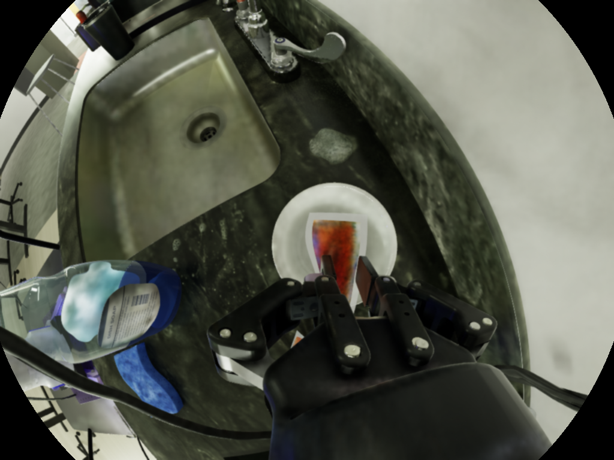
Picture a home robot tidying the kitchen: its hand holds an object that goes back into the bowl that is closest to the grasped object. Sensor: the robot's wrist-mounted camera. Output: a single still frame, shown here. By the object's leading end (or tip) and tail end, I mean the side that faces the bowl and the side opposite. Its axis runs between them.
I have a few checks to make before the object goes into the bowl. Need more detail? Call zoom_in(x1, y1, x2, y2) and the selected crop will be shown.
zoom_in(140, 110, 430, 400)
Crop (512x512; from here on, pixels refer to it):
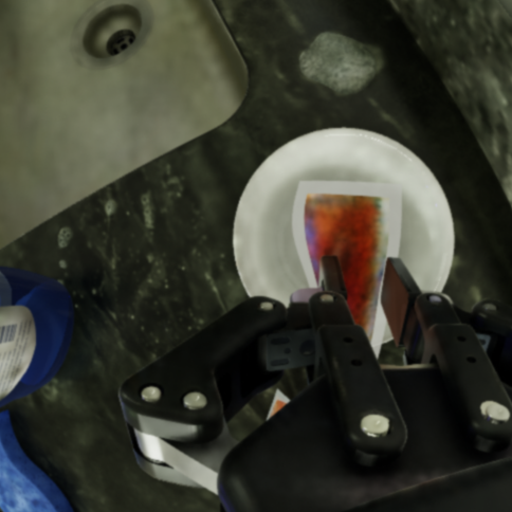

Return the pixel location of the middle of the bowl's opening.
(347, 236)

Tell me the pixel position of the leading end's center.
(337, 286)

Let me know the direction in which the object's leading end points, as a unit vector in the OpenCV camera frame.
[0.01, -0.15, 0.99]

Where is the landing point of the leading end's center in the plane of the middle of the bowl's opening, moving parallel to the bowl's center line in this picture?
(331, 284)

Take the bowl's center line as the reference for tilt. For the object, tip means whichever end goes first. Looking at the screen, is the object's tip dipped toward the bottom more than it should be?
No

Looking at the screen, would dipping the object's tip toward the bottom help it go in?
Yes

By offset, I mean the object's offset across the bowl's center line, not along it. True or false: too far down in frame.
True

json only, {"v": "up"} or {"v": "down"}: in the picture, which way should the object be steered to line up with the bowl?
{"v": "up"}
